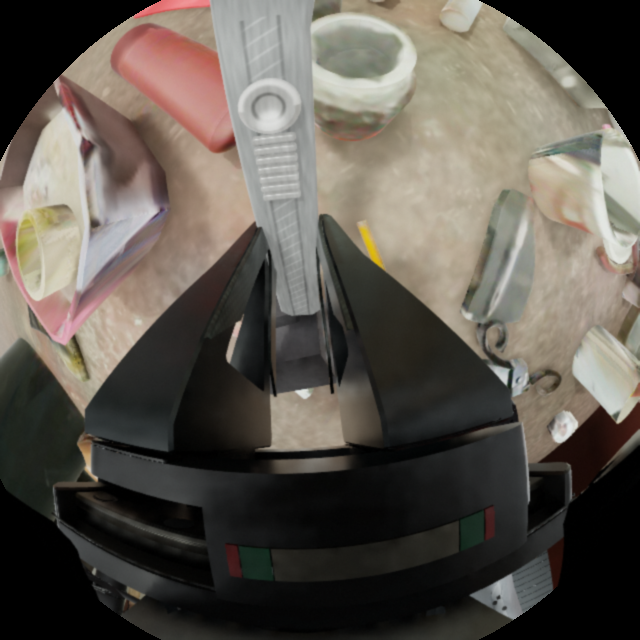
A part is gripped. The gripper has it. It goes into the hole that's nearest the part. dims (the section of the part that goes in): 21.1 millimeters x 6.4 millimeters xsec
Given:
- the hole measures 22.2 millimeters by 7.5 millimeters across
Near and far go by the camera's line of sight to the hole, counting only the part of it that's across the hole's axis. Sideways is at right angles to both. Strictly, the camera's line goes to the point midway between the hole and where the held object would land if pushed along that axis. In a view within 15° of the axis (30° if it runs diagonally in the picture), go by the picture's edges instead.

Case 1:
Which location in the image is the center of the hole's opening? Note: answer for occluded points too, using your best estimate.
(281, 321)
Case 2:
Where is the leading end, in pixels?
(301, 310)
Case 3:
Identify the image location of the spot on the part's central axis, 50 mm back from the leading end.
(291, 240)
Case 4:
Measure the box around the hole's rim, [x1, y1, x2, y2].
[263, 311, 299, 331]
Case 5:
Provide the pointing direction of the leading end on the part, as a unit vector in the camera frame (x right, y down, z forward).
[0.02, 0.49, 0.87]
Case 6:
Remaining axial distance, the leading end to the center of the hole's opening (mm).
3 mm
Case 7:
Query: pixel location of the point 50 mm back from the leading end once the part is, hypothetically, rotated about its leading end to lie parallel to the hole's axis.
(259, 237)
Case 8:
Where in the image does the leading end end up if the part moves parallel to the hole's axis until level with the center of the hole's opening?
(304, 314)
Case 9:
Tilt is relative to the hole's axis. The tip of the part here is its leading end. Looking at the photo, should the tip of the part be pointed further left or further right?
It should be pointed further right.
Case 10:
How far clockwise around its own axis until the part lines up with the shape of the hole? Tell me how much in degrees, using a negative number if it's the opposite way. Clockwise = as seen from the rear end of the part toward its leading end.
-3
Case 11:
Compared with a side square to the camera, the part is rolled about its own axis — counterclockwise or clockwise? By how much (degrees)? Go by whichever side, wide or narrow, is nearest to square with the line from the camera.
clockwise, 6°
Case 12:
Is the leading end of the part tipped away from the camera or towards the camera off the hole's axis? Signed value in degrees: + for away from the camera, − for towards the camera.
14
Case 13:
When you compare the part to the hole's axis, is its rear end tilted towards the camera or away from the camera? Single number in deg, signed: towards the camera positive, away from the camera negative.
14
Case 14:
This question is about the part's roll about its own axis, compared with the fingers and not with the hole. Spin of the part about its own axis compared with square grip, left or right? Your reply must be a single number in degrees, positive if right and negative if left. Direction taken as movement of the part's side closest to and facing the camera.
-1
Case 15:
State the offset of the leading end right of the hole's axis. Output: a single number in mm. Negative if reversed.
13
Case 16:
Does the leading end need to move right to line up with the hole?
no
